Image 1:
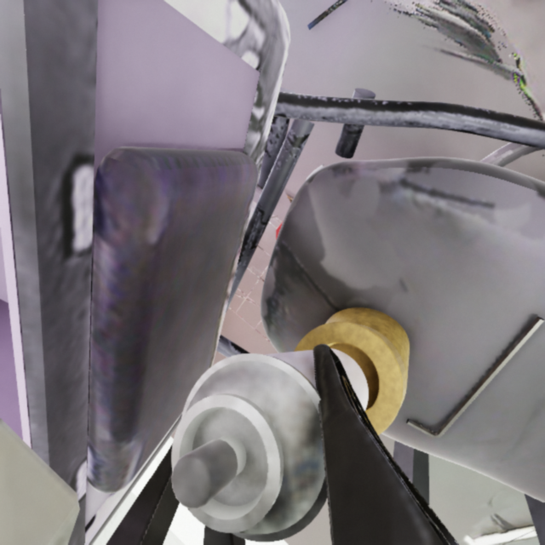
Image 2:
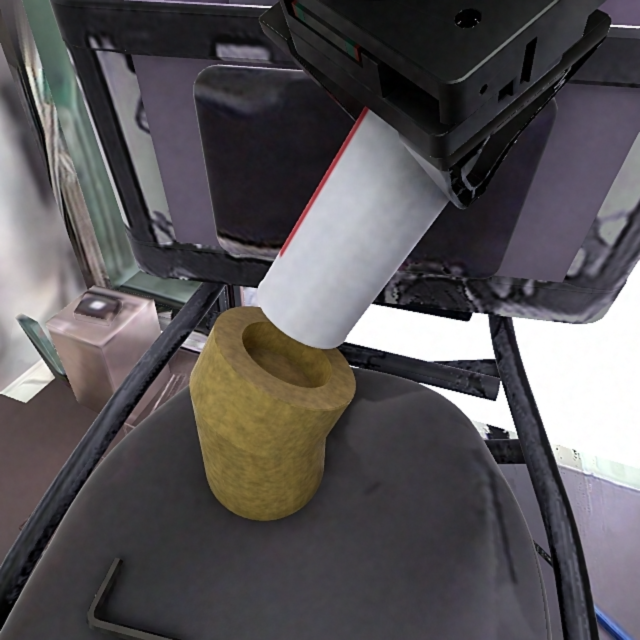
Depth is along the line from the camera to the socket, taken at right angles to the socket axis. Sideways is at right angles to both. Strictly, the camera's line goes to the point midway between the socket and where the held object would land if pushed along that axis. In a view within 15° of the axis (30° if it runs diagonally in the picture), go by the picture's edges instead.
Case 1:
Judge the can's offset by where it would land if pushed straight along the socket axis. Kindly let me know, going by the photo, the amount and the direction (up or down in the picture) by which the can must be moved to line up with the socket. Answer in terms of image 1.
Up, 1.4 mm

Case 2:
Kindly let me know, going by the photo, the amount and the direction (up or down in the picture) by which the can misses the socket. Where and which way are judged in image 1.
Down, 1.4 mm

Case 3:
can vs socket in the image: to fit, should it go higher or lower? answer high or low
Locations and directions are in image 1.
high

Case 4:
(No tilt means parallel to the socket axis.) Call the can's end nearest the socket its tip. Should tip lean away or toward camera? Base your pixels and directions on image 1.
toward

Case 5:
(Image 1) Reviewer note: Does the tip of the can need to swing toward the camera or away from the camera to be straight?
The tip needs to swing 5° toward the camera.

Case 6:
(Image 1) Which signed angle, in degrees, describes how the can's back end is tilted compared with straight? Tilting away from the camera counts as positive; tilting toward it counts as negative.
-5°

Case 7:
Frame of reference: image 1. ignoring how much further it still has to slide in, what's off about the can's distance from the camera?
it's too far

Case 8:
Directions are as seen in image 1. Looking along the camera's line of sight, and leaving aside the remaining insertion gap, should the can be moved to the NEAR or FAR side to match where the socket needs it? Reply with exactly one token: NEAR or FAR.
NEAR

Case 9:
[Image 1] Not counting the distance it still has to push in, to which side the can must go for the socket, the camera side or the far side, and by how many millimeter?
To the camera side, 3.9 mm.
